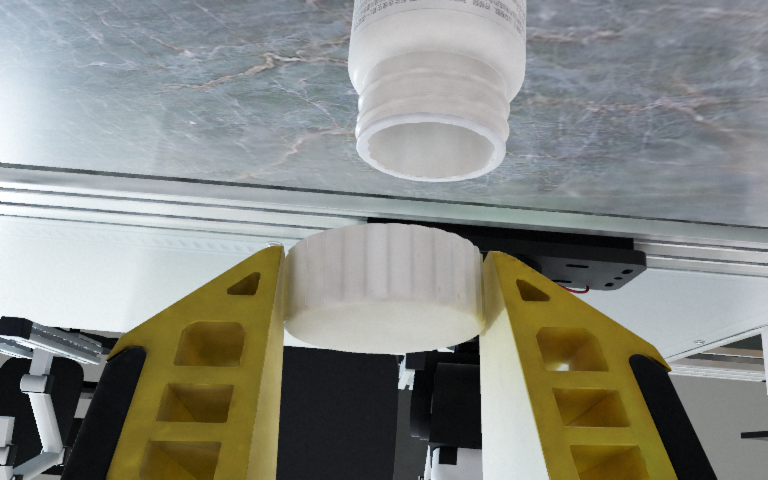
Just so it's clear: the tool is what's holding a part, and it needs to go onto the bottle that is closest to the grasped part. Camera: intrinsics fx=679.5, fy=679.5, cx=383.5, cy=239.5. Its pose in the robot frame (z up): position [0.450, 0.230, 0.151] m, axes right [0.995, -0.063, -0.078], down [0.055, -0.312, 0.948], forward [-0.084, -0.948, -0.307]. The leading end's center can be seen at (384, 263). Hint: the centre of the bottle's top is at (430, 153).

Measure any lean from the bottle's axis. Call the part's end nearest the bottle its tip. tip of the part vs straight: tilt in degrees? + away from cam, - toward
+5°
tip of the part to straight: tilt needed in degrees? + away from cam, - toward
-5°
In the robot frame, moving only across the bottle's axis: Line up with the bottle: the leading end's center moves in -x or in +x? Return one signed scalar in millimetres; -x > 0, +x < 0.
-8.1
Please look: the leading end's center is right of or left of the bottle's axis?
Left
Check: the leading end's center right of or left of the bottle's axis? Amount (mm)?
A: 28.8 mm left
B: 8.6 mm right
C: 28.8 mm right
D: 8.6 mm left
D
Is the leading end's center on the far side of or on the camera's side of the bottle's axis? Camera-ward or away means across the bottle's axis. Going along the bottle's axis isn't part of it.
Camera's side
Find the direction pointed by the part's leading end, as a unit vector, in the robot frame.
[-0.09, -0.08, -0.99]
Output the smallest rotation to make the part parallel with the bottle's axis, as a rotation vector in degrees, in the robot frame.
[5, -5, 0]
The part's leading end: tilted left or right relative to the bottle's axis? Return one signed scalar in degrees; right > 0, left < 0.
-5
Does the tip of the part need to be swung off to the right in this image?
Yes.
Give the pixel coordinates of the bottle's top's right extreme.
(506, 158)
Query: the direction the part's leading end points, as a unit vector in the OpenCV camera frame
[0.00, -0.92, 0.39]
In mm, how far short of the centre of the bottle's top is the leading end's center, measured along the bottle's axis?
30.7 mm
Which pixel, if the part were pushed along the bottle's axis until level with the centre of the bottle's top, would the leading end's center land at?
(394, 133)
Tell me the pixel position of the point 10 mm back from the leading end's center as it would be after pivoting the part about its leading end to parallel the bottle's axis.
(380, 309)
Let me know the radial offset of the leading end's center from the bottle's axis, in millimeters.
12.5 mm
